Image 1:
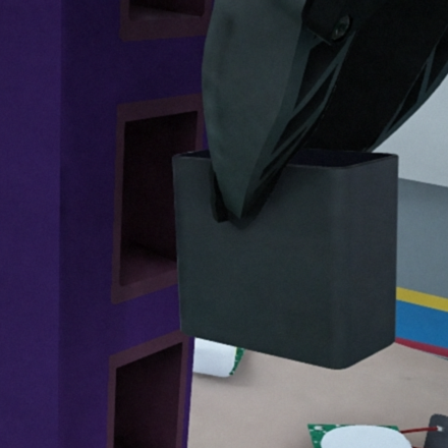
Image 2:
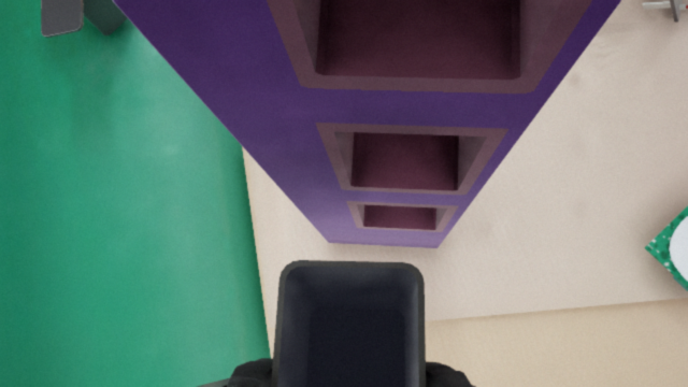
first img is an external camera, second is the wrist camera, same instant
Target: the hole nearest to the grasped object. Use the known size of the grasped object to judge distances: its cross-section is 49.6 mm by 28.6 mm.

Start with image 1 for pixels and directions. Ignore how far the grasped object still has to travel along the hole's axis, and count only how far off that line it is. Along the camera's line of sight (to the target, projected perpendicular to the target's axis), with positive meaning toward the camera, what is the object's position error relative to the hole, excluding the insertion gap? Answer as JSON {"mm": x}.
{"mm": 9.3}

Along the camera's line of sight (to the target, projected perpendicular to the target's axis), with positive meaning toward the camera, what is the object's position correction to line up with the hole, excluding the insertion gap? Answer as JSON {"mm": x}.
{"mm": -9.3}

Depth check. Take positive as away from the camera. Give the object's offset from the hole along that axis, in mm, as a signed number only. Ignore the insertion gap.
-9.3

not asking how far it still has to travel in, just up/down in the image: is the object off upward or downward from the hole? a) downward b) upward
a

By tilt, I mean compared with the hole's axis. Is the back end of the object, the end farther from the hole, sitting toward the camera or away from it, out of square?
Toward the camera

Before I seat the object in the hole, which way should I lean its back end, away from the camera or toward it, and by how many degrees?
Away from the camera, by 2 degrees.

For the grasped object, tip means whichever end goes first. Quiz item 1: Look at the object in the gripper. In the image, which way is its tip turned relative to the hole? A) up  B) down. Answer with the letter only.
B

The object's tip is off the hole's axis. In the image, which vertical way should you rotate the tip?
Up
